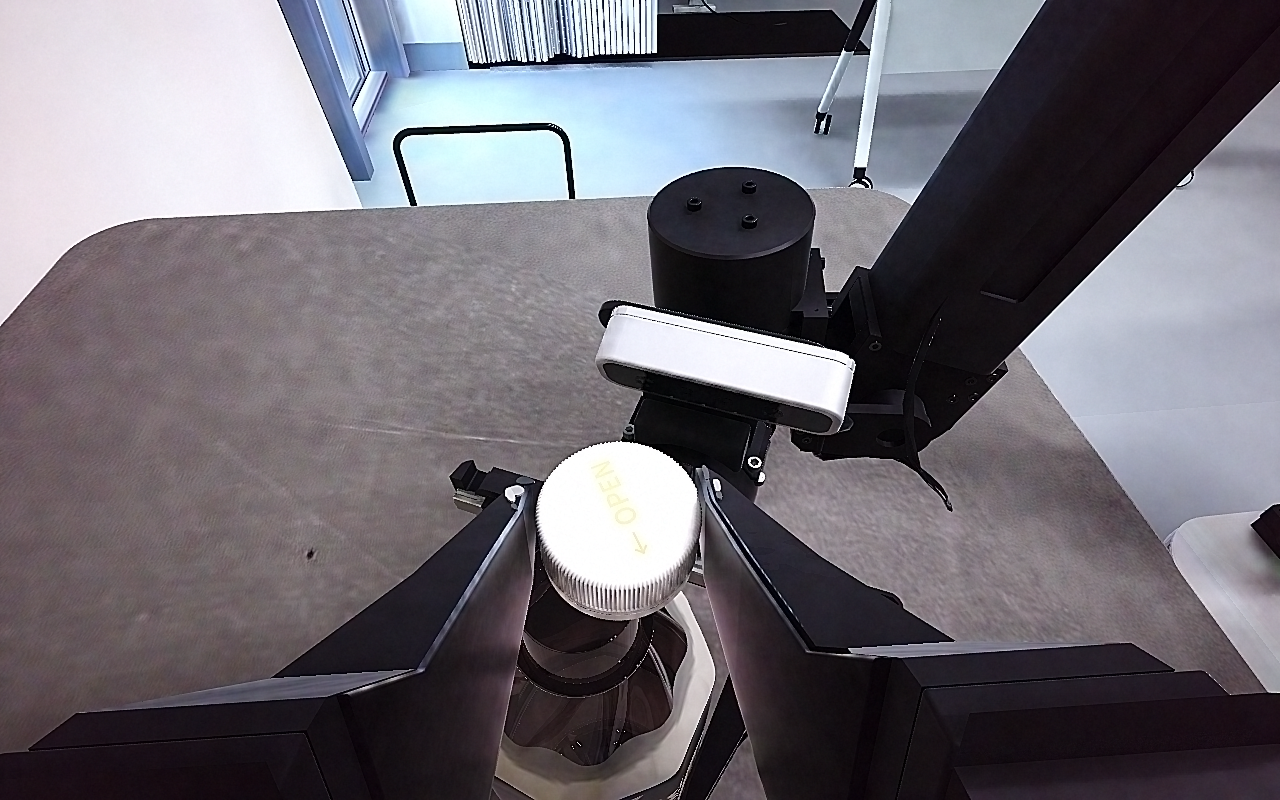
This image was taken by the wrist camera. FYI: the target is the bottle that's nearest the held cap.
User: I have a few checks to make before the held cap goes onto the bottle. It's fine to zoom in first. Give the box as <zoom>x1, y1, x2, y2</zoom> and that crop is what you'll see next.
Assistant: <zoom>420, 390, 820, 790</zoom>
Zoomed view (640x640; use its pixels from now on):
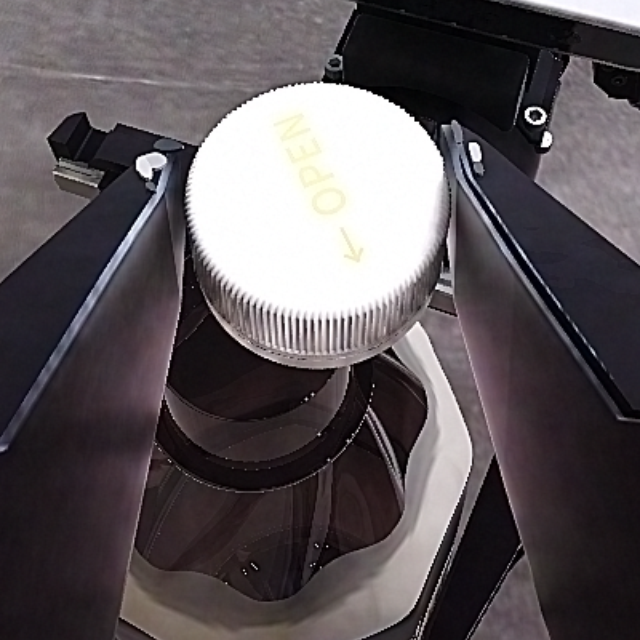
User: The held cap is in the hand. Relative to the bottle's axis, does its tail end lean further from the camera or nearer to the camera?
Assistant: nearer
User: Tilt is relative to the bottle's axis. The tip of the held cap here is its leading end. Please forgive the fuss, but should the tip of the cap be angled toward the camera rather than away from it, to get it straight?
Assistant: Yes
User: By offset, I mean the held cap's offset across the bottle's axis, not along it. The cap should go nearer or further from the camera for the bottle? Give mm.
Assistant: Nearer, 5.7 mm.
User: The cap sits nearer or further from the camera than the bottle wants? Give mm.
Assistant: Further, 5.7 mm.
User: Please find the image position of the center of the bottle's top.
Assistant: [249, 319]
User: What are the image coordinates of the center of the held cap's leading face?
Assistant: [319, 248]
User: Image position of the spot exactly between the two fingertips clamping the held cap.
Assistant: [317, 172]
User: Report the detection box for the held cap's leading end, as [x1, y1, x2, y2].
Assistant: [197, 144, 440, 370]
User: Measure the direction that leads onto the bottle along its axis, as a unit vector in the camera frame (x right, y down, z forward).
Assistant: [-0.01, 0.67, 0.74]
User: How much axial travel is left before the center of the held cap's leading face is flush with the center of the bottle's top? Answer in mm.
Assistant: 5.2 mm
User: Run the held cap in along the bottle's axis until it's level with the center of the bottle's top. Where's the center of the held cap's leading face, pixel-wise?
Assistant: [319, 269]
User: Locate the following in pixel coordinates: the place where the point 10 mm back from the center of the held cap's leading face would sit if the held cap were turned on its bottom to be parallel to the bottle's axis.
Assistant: [317, 205]
